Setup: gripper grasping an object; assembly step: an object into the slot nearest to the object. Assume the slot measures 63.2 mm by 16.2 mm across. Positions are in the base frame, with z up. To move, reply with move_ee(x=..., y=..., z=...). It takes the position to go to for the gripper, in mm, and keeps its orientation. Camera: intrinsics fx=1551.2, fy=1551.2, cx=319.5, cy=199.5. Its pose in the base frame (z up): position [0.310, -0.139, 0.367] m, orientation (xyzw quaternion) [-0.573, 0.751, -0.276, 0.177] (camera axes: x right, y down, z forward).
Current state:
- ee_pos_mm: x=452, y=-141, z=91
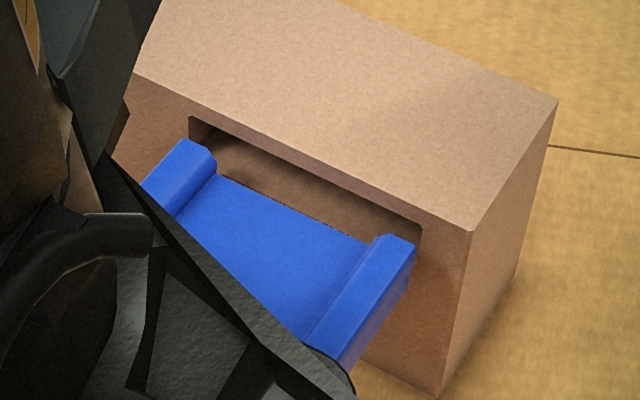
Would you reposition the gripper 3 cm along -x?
move_ee(x=422, y=-141, z=91)
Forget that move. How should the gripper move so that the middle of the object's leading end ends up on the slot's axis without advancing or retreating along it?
move_ee(x=454, y=-139, z=89)
